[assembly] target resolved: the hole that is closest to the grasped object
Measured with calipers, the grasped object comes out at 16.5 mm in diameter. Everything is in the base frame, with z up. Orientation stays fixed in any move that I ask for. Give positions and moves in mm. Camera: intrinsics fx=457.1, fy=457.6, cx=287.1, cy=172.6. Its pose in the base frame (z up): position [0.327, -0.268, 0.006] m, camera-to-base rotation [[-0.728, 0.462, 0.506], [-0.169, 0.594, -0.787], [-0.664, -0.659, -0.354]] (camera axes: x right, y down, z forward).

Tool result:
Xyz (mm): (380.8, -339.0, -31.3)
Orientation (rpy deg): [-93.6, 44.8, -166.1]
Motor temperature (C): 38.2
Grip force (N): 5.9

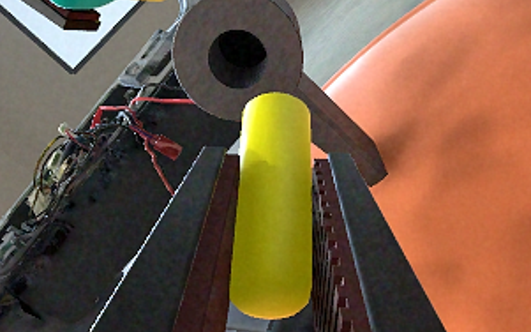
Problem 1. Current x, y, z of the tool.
(380.8, -339.0, -31.3)
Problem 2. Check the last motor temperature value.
38.2 C
